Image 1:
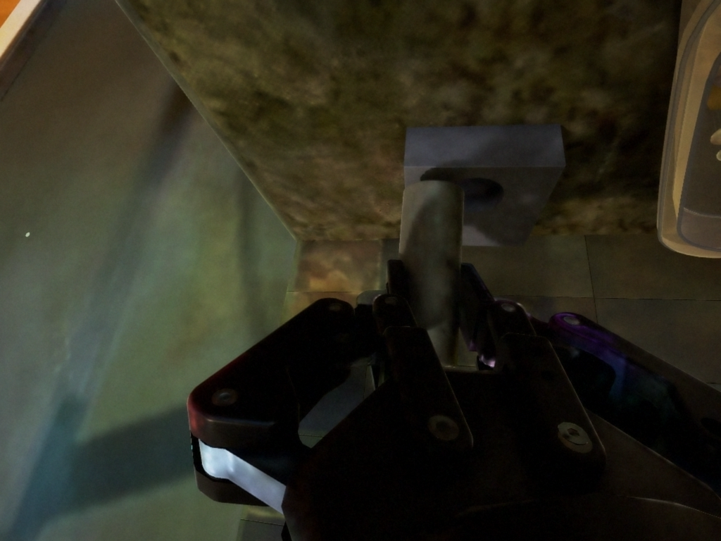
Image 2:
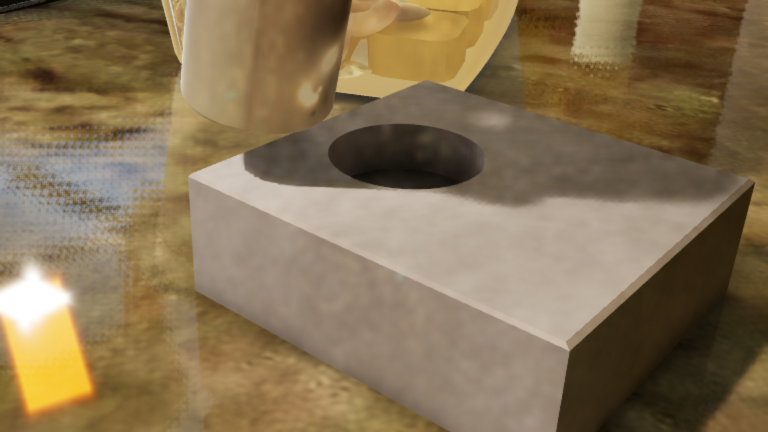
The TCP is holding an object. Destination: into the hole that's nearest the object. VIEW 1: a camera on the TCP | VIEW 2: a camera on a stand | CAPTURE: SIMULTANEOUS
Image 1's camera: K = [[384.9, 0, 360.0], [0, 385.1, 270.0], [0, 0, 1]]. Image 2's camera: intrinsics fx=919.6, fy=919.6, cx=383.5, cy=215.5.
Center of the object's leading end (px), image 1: (433, 192)
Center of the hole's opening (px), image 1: (472, 196)
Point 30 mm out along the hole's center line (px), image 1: (473, 248)
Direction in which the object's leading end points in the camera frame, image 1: [0.09, -0.97, 0.21]
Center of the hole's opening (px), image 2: (407, 154)
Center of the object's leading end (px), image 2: (257, 95)
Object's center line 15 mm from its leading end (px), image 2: (267, 19)
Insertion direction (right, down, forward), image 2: [-0.04, 0.88, 0.47]
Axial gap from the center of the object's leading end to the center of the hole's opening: 11.9 mm
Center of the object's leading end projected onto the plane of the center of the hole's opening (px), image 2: (259, 155)
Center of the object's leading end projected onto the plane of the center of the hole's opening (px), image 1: (434, 171)

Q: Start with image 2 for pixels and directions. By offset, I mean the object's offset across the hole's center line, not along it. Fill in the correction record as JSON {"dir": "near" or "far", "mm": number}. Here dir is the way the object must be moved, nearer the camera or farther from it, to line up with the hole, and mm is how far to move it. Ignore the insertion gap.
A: {"dir": "far", "mm": 2.1}

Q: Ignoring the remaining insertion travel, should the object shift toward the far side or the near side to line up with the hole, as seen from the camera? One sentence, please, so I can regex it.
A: It should shift toward the far side.

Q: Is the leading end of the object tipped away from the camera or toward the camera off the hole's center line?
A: Away

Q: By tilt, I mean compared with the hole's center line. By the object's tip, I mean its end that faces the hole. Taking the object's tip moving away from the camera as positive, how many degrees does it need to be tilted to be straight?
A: -8.7°

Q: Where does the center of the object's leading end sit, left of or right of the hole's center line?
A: Left
